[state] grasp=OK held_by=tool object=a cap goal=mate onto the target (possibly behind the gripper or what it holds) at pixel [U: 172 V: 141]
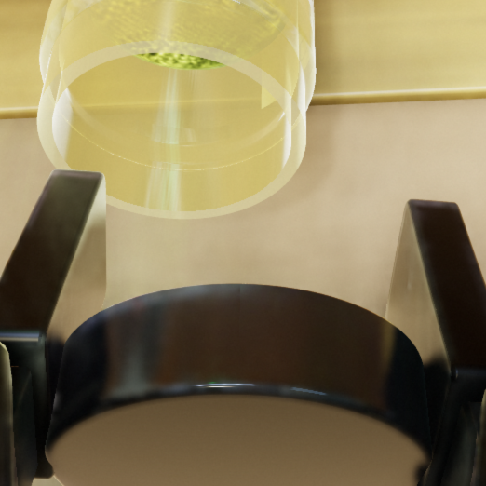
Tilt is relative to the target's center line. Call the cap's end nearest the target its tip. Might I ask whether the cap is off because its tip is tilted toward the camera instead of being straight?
No
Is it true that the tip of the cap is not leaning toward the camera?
Yes
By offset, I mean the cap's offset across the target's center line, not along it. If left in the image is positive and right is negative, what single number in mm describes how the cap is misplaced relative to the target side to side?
-11 mm
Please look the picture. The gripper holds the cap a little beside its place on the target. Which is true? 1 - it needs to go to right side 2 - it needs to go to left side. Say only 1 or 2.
2
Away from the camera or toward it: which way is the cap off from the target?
away
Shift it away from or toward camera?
Toward
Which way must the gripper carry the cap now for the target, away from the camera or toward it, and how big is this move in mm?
Toward the camera, 3 mm.
